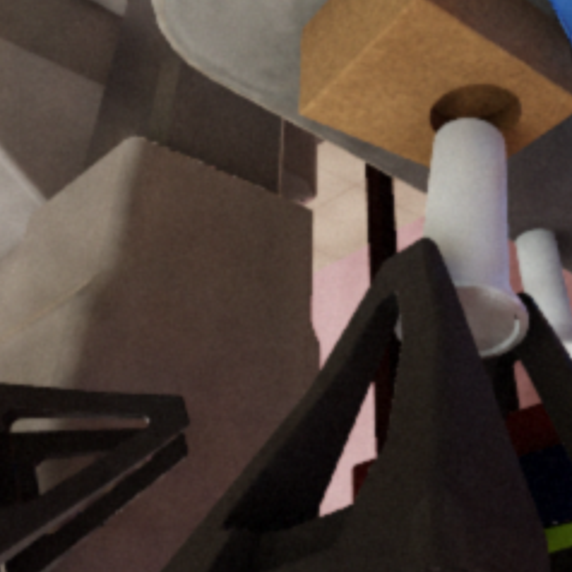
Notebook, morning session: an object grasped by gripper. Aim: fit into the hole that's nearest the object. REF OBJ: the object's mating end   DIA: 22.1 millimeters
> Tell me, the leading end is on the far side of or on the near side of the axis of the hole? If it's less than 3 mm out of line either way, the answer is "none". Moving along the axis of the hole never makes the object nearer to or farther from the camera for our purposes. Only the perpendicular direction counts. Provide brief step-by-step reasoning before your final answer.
Leading end at [469, 145], hole at [476, 116]
Gap along the axis ≈ 4.7 mm
Pushed straight in, it lands at [467, 133]
Its miss has a component of 16.3 px to the far side
Scale that way ≈ 2.04 px/mm
Offset = 16.3 / 2.04 = 8.0 mm
=> far side
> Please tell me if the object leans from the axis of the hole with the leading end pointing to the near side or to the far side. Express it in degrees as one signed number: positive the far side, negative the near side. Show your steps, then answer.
If it were straight, the object would be seen about 53° from end-on
It's seen about 39° from end-on
Its back end leans 53 - 39 = 14° to the near side, so its leading end points to the far side
=> +14
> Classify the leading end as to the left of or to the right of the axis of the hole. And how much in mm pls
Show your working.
Leading end at [469, 145], hole at [476, 116]
Gap along the axis ≈ 4.7 mm
Pushed straight in, it lands at [467, 133]
Its miss has a component of 10.9 px left
Scale that way ≈ 3.26 px/mm
Offset = 10.9 / 3.26 = 3.3 mm
=> left, 3.3 mm
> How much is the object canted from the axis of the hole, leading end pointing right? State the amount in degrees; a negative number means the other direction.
+7
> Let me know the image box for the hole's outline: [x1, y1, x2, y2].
[429, 83, 522, 144]
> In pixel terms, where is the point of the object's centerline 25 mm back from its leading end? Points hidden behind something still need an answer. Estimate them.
[467, 202]
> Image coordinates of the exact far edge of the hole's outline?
[480, 143]
